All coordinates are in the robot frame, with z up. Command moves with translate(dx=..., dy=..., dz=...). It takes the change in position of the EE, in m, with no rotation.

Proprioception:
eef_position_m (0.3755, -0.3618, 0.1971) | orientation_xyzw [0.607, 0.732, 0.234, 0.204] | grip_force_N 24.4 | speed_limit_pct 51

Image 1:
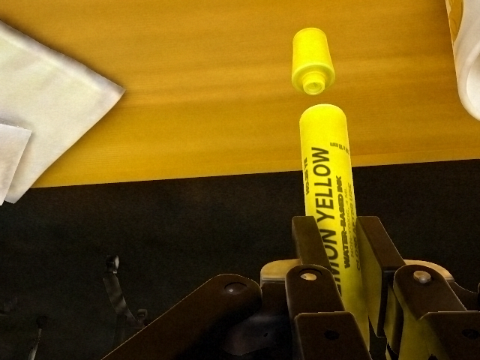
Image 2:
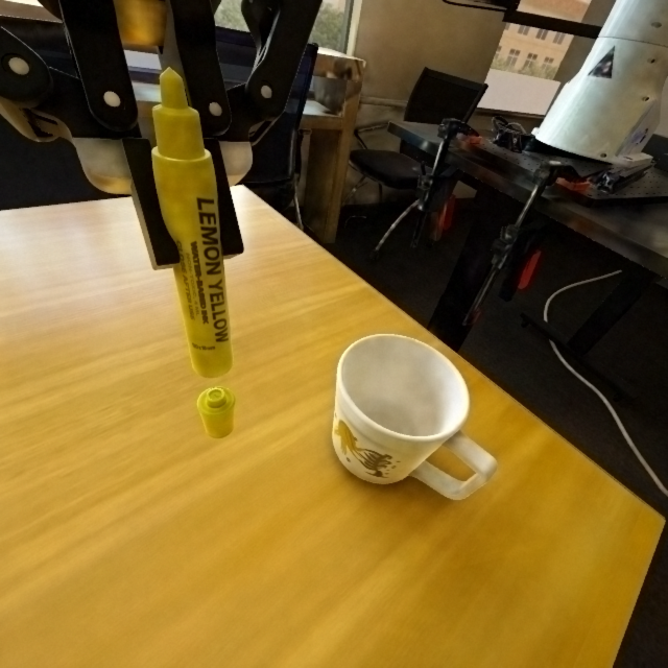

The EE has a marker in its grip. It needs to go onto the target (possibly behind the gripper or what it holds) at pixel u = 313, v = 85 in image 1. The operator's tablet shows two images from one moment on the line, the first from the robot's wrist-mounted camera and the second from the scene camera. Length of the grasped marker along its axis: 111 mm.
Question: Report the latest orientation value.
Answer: [0.607, 0.732, 0.234, 0.204]
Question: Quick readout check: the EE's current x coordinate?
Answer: 0.3755 m
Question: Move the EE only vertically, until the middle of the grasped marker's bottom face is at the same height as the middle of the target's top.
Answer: translate(dx=0.0000, dy=0.0000, dz=-0.0211)
